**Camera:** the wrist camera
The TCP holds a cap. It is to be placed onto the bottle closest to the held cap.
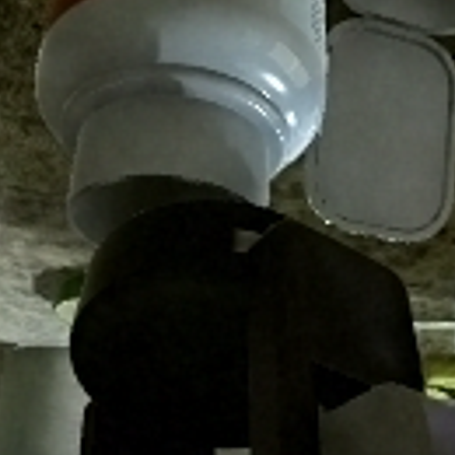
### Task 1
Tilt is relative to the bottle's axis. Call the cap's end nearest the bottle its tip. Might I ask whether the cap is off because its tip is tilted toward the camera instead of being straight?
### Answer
No
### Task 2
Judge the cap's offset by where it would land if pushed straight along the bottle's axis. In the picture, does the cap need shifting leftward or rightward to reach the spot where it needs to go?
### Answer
It needs shifting leftward.
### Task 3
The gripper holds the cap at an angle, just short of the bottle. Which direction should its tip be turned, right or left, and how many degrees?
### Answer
Left, 2 degrees
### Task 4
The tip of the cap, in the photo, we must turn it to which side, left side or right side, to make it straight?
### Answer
left
